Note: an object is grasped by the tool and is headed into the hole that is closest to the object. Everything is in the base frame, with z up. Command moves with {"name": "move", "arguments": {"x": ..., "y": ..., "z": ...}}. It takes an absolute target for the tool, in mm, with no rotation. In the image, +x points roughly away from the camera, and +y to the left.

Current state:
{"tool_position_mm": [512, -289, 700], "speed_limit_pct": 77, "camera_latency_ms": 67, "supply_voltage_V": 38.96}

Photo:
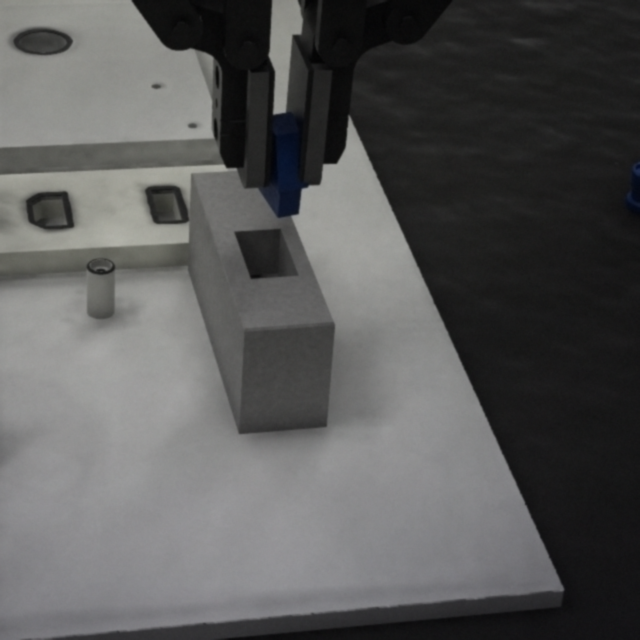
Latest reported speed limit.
77%
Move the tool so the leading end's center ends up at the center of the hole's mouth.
{"name": "move", "arguments": {"x": 502, "y": -286, "z": 688}}
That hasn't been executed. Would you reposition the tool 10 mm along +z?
{"name": "move", "arguments": {"x": 512, "y": -289, "z": 710}}
